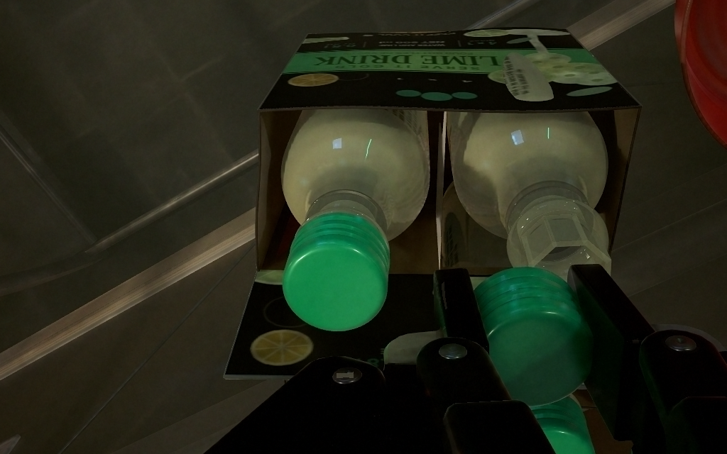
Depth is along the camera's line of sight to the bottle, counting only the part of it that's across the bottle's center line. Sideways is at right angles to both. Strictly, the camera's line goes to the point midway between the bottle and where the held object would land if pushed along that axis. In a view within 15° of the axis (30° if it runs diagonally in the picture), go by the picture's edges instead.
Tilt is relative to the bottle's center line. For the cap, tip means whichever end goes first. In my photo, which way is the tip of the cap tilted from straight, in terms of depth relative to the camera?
Toward the camera
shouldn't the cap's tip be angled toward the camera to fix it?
no
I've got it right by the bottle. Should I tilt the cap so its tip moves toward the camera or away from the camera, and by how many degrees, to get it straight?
Tip away from the camera, 2°
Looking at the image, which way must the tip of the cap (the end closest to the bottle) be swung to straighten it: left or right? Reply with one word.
right
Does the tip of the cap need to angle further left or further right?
Further right
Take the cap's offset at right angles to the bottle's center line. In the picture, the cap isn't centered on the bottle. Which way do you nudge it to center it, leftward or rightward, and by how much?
Rightward, 13.1 mm
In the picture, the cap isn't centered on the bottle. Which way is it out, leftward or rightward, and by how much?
Leftward, 13.1 mm
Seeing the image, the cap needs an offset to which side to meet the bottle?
The right
